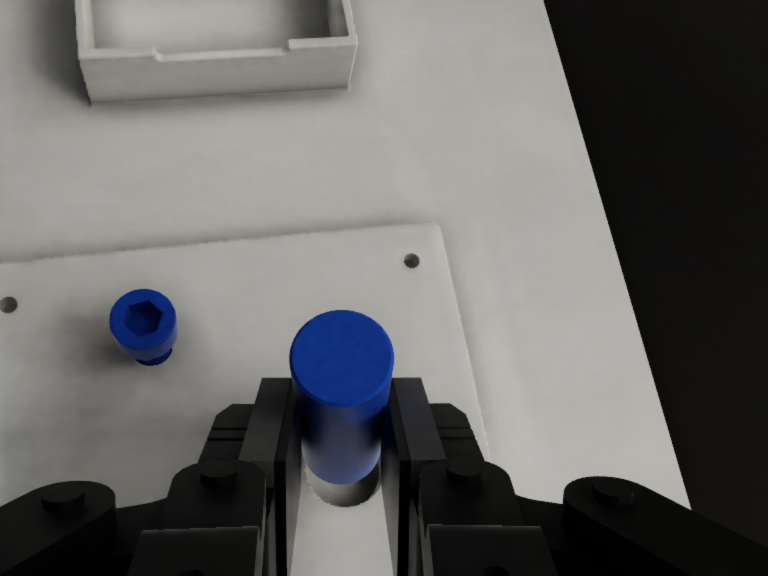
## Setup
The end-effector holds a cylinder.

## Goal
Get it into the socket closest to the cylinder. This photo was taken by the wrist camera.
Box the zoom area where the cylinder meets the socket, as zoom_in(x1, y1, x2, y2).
zoom_in(190, 300, 450, 560)
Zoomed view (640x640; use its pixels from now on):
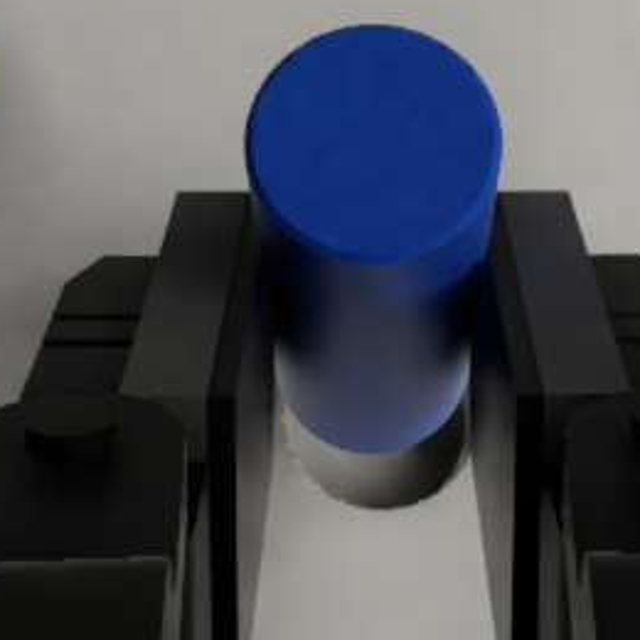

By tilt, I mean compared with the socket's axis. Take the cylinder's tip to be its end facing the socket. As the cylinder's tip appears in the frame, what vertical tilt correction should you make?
Tip tilted up

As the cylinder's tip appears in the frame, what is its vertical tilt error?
Tip tilted down

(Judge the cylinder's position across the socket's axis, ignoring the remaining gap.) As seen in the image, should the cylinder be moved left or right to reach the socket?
Right

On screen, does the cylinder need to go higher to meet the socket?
No
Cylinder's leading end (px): (372, 359)
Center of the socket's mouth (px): (381, 407)
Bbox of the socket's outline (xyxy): [283, 310, 478, 508]
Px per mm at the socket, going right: 11.4
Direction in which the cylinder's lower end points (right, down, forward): [-0.04, 0.44, 0.90]
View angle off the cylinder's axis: 15.9°
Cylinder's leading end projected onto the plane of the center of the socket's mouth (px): (359, 381)
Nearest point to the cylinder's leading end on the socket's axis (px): (396, 386)
